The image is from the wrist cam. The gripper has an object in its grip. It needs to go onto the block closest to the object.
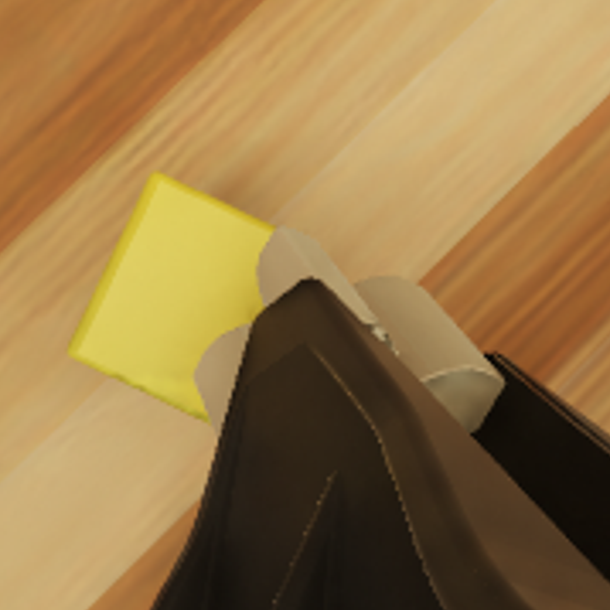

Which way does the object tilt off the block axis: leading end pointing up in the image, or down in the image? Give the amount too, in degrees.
Can't tell exactly from this view: probably between 54° up and 0°. I'd look again from closer, or from another side.

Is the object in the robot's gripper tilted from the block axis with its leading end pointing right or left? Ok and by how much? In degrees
Unclear from this view: somewhere between 32° left and 22° right. A closer look or another angle would help.

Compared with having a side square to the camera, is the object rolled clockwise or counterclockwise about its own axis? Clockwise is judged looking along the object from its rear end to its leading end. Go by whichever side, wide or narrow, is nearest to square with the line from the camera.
Counterclockwise

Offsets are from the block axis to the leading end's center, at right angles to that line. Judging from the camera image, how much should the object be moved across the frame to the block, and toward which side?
15.6 mm toward the left

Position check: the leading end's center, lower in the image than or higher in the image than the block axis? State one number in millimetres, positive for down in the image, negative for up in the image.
3.0

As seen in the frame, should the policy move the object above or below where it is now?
Above
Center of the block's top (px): [196, 303]
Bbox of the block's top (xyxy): [63, 168, 329, 441]
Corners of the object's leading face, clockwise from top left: [277, 220], [429, 288], [340, 437], [187, 379]
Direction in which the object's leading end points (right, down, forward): [-0.27, -0.30, 0.92]

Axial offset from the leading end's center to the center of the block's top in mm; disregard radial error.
Unclear from nearly end-on: about 9 to 27 mm. A side view would help.
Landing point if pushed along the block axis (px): [307, 325]
